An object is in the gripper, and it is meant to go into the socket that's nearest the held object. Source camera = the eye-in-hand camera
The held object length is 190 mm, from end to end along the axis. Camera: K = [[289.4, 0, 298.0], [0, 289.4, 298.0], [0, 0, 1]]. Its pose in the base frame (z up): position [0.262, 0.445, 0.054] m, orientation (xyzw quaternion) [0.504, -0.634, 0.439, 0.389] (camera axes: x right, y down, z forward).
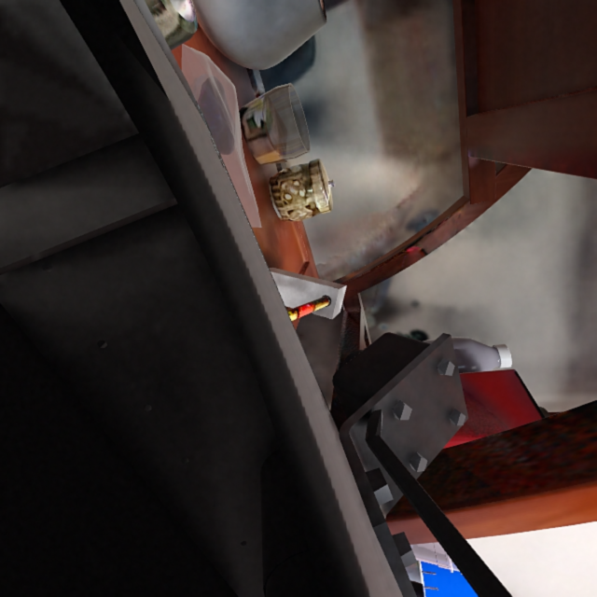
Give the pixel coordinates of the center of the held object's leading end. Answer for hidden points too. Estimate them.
[326, 300]

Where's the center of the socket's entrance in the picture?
[325, 300]

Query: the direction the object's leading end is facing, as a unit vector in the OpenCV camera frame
[0.61, -0.21, 0.76]

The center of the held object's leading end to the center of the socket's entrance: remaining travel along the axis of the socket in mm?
Hard to tell when looking along the axis: probably 0 to 22 mm. A side view would settle it.

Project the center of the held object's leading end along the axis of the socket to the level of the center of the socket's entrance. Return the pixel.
[330, 298]

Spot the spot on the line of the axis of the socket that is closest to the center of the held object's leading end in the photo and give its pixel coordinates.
[321, 303]

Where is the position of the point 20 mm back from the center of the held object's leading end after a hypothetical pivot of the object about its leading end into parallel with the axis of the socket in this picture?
[319, 304]

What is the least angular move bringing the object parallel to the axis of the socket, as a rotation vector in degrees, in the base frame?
[22, 0, -3]

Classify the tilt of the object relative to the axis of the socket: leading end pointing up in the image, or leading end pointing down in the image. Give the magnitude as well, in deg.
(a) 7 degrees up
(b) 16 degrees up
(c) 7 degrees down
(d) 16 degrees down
a

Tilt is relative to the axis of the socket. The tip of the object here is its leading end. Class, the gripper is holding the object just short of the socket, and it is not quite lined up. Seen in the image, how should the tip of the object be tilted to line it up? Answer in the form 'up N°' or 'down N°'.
down 7°

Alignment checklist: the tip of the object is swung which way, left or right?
right

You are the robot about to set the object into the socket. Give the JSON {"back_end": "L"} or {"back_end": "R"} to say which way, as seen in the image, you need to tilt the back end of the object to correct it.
{"back_end": "R"}

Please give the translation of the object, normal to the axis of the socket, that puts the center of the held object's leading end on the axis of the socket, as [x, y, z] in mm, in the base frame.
[-1.3, 0.0, -4.1]

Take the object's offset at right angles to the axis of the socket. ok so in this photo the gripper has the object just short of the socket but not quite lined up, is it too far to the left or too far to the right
too far to the right

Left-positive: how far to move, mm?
3.8 mm

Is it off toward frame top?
Yes

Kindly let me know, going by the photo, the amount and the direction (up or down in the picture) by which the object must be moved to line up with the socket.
Down, 2.1 mm
